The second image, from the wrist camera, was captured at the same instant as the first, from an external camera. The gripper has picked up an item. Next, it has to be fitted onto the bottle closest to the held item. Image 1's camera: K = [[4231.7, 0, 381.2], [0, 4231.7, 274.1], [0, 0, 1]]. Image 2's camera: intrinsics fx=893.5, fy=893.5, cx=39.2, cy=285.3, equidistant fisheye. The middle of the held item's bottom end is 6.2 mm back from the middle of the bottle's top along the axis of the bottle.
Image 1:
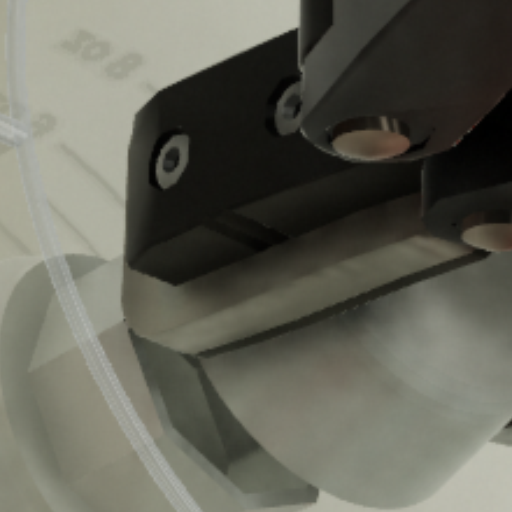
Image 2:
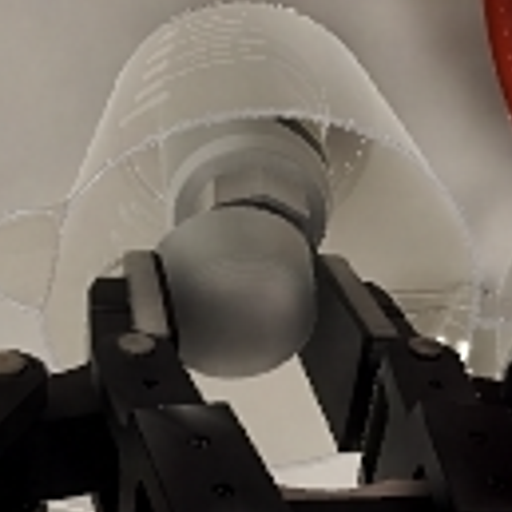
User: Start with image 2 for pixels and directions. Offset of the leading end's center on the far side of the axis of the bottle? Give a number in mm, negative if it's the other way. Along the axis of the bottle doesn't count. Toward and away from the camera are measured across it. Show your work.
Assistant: Image 2: leading end at [229, 275], bottle at [253, 252]
Image 1: leading end at [321, 341], bottle at [233, 371]
Let g be the gap along the axis, d the offset away from image 2's camera, and s the offset to the right in image 2
s ≈ -4.9 mm
In image 2 it looks 3.9 mm out along the axis: 0.55 g + 0.83 d + 0.02 s = 3.9
In image 1 it looks 7.8 mm out along the axis: 0.83 g + 0.22 d - 0.51 s = 7.8
Solving: g = 6.2 mm, d = 0.7 mm
Answer: 0.7

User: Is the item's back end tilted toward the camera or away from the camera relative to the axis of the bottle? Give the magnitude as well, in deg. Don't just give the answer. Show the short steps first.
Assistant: Leading end at [229, 275]
10 mm back along its center line: [236, 310]
If it were straight, that would be at [231, 306]
The difference has a component of 4.5 px away from the camera
At about 4.39 px/mm, that's 4.5 / 4.39 = 1.0 mm
Its back end leans asin(1.0 / 10) = 6° that way, so its leading end points toward the camera
Answer: 6° away

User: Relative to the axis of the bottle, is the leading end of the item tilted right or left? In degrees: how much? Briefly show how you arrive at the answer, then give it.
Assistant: Leading end at [229, 275]
10 mm back along its center line: [236, 310]
If it were straight, that would be at [231, 306]
The difference has a component of 5.4 px right
At about 5.46 px/mm, that's 5.4 / 5.46 = 1.0 mm
Its back end leans asin(1.0 / 10) = 6° that way, so its leading end points left
Answer: 6° left
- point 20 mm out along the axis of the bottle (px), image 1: [411, 276]
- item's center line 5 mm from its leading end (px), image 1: [359, 311]
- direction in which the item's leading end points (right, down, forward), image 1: [-0.66, 0.50, 0.56]
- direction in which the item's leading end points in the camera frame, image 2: [0.03, -0.65, 0.76]
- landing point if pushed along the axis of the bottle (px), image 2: [228, 257]
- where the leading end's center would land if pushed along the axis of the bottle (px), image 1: [267, 369]
